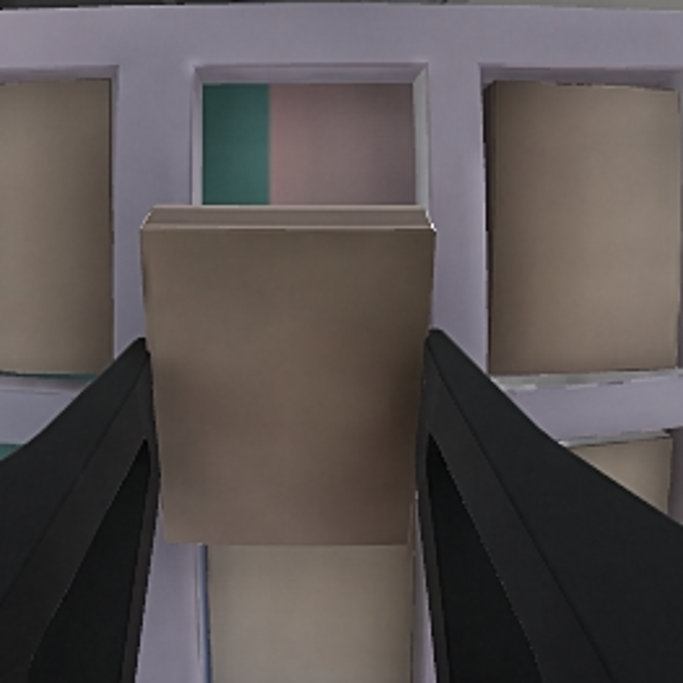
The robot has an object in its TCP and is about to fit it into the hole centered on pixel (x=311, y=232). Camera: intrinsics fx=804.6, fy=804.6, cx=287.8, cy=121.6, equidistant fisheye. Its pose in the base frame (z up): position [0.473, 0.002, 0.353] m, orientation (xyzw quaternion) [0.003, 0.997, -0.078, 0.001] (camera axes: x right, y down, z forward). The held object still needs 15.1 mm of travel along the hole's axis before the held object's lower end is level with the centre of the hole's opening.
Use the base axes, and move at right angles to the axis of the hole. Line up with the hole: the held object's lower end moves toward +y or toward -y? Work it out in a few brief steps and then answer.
Move to the right ≈ 3.9 mm, along [-1.00, 0.01, 0.00]
Move toward the bottom of the picture ≈ -21.2 mm, along [0.01, 1.00, 0.00]
y: 3.9 × 0.01 + -21.2 × 1.0 = -21.2 mm
Final answer: -y
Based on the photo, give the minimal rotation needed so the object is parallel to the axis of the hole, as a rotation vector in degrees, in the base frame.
[21, -1, 0]
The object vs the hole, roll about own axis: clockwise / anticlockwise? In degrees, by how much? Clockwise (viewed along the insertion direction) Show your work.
Across its leading end, its midline runs from (161, 369) to (414, 371)
Matched to the hole, that would run from (161, 370) to (414, 370)
So it's rolled about 1° clockwise
Final answer: 1 deg clockwise
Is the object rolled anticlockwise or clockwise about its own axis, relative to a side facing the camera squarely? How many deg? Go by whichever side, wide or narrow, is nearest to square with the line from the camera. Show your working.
Across its leading end, its midline runs from (161, 369) to (414, 371)
Square to the camera, that would run from (161, 367) to (414, 373)
So it's rolled about 1° anticlockwise
Final answer: 1 deg anticlockwise
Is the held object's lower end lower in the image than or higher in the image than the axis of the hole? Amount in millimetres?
21.2 mm lower
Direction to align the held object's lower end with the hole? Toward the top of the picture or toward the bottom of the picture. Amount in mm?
21.2 mm up
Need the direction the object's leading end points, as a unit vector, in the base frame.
[-0.01, -0.36, -0.93]
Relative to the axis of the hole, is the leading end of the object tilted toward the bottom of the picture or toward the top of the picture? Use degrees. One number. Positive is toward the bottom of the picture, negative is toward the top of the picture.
-21
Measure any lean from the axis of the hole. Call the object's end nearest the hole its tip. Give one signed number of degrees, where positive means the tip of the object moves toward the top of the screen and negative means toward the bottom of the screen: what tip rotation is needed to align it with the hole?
-21
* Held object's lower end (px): (287, 372)
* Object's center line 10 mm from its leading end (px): (287, 408)
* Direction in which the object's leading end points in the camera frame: [0.01, -0.21, 0.98]
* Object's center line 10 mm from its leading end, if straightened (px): (287, 383)
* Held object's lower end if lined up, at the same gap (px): (314, 230)
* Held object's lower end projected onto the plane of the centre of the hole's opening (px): (288, 358)
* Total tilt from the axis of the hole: 21 deg
